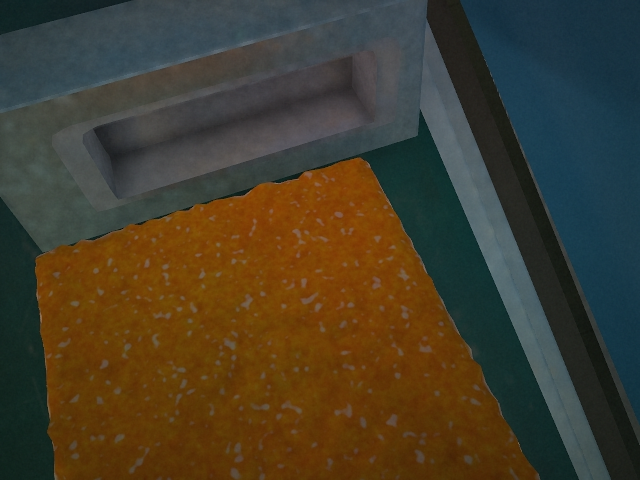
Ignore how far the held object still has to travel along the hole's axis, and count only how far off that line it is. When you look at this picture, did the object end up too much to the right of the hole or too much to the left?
left

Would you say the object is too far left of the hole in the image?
Yes

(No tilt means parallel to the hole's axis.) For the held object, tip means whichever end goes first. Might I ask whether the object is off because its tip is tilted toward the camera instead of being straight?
Yes

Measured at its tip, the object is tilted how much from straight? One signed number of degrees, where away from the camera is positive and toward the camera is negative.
-3°

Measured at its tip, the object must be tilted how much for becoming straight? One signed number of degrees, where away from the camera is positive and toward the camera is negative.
+3°
